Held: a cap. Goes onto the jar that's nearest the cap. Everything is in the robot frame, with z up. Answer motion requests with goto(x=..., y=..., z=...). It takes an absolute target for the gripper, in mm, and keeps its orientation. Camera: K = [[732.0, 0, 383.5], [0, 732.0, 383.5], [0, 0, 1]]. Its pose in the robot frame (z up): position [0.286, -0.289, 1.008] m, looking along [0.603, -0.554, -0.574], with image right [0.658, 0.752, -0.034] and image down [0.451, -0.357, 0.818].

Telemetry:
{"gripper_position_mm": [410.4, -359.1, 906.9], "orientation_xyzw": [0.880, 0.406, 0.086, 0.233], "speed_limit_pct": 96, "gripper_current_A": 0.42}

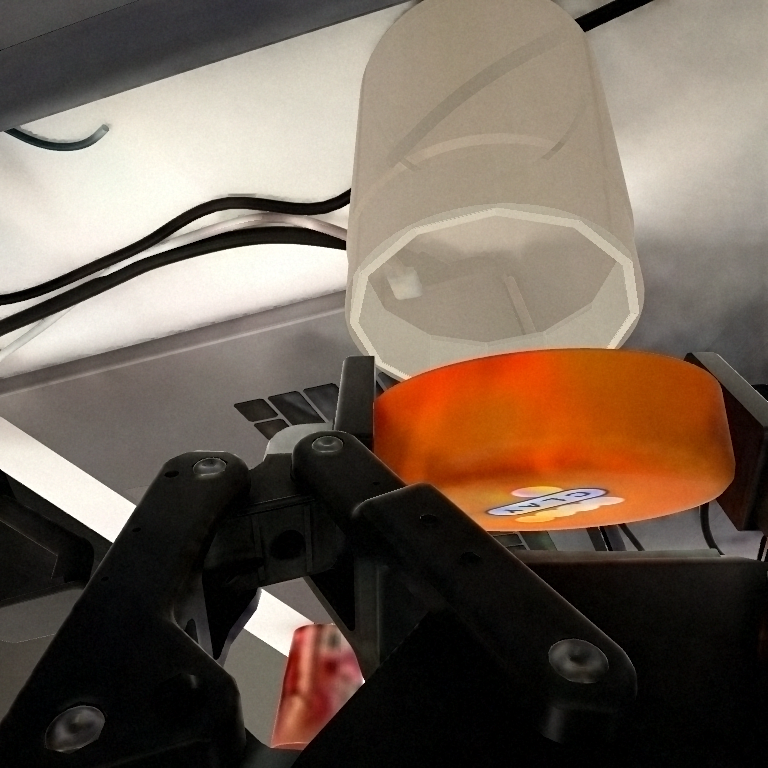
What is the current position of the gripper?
[410.4, -359.1, 906.9]
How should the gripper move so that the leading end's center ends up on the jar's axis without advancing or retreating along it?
goto(x=402.6, y=-363.9, z=906.9)
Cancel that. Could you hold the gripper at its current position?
goto(x=410.4, y=-359.1, z=906.9)
